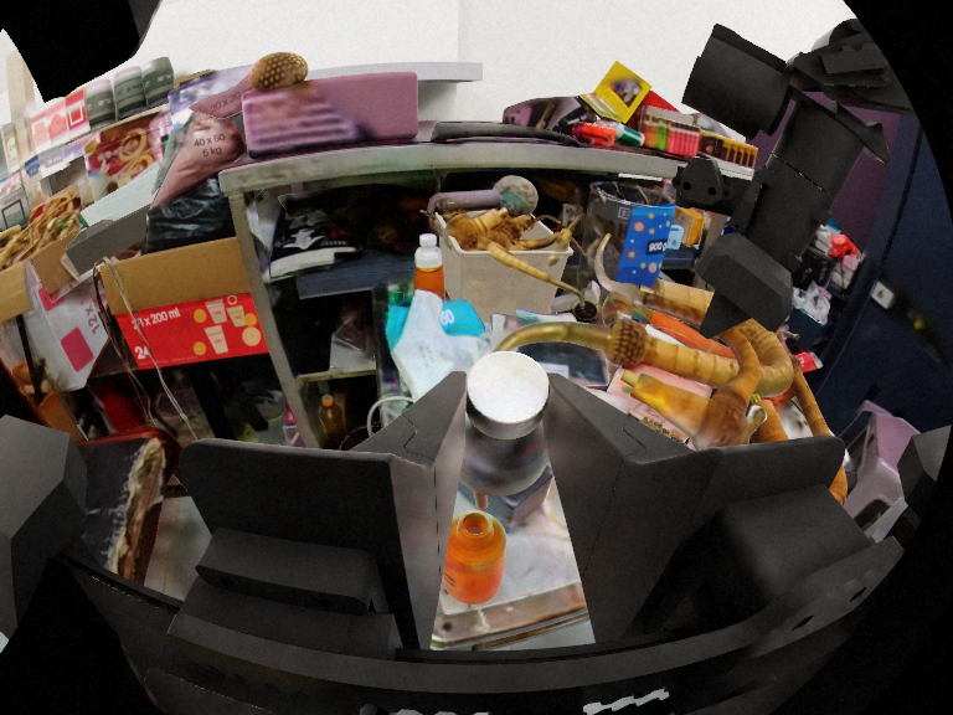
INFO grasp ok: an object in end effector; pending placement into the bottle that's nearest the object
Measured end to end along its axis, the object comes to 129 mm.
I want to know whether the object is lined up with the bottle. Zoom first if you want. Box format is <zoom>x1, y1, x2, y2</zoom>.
<zoom>420, 440, 550, 570</zoom>
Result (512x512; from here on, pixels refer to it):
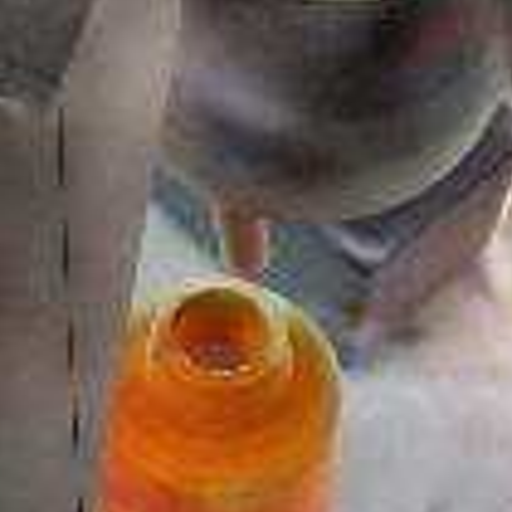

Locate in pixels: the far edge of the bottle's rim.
(223, 289)

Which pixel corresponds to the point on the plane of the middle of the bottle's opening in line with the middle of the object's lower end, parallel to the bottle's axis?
(238, 332)

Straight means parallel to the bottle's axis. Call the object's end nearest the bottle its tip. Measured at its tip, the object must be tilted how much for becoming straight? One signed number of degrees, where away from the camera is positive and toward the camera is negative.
-17°

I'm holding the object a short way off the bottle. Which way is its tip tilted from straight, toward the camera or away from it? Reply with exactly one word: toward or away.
away

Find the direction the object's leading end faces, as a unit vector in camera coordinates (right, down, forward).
[-0.03, 0.58, 0.82]

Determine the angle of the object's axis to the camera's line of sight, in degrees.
14

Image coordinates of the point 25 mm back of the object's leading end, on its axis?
(253, 205)

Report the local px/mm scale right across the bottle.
6.6

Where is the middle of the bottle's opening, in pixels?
(220, 330)

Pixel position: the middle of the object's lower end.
(245, 253)

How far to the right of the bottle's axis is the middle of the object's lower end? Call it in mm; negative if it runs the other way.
3

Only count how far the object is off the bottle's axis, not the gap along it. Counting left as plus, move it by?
3 mm
